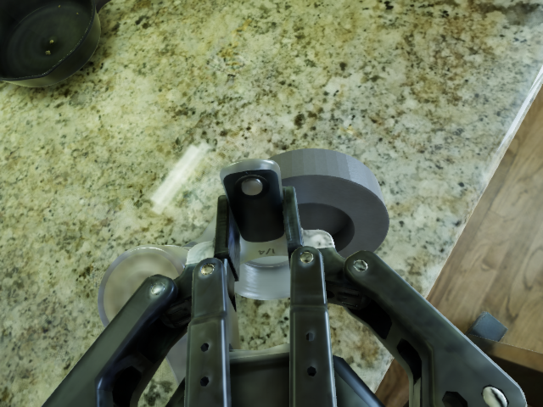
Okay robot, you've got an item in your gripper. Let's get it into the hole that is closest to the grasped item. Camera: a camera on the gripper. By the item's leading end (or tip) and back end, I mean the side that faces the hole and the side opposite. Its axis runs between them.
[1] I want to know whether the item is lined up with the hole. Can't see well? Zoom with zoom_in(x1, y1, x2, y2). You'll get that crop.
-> zoom_in(90, 80, 400, 390)
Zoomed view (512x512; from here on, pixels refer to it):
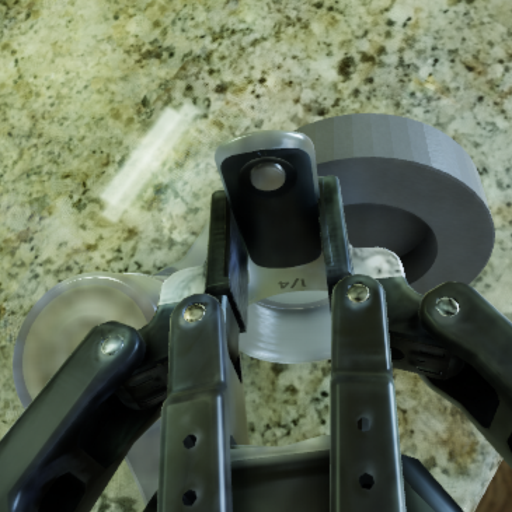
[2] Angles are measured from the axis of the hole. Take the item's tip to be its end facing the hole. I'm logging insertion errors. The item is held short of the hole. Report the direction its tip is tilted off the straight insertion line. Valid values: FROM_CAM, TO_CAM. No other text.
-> TO_CAM
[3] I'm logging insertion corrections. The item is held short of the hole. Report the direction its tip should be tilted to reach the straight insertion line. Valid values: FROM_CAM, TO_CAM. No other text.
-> FROM_CAM
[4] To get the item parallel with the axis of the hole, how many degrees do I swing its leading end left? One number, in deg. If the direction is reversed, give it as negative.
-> -6
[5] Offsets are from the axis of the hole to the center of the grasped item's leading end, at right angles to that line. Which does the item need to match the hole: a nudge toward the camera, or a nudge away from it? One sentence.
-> It needs a nudge toward the camera.
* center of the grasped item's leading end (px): (299, 275)
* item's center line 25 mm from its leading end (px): (303, 329)
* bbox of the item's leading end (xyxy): [235, 236, 362, 308]
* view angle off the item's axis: 56°
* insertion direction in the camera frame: [0.04, -0.72, 0.69]
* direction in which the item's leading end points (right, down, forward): [-0.06, -0.74, 0.67]
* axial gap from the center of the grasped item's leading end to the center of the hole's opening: 8.1 mm
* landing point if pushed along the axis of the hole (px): (300, 260)
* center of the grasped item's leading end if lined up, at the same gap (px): (363, 269)
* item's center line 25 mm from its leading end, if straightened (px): (296, 328)
